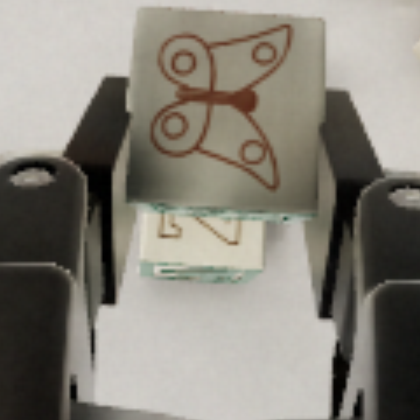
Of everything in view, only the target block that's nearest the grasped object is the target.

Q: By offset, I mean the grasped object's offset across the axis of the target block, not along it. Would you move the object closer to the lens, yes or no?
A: Yes

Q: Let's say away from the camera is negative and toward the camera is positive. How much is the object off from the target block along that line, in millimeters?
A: -4 mm

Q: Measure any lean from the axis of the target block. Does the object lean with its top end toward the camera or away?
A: toward
